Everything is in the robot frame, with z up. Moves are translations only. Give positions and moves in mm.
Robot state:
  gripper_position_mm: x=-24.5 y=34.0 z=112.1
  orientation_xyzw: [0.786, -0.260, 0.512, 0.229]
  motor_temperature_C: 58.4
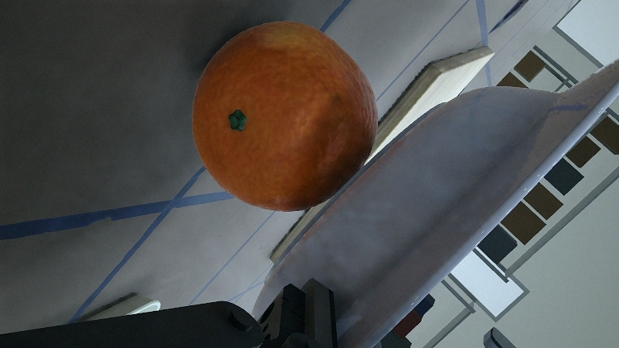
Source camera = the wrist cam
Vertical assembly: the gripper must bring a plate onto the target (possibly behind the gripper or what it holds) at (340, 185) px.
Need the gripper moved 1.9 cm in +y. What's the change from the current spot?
x=0.0 y=19.0 z=0.0

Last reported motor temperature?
58.4 C
